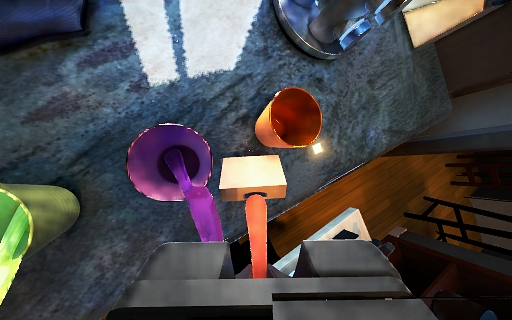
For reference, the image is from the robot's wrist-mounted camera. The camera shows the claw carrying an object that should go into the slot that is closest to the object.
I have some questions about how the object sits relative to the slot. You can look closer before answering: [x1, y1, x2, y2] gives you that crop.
[200, 180, 300, 280]
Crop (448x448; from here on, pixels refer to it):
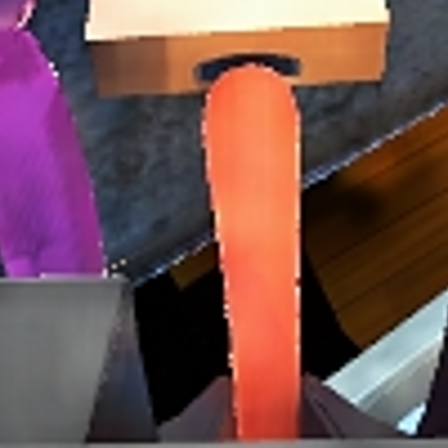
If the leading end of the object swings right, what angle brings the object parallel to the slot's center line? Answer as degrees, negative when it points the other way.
0
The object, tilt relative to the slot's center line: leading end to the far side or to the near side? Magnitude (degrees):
8 deg to the near side
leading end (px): [249, 70]
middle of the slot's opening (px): [248, 66]
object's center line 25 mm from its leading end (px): [255, 162]
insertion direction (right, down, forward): [-0.06, -0.59, 0.80]
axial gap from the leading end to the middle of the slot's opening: 1 mm
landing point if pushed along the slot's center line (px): [249, 66]
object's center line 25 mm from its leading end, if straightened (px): [256, 154]
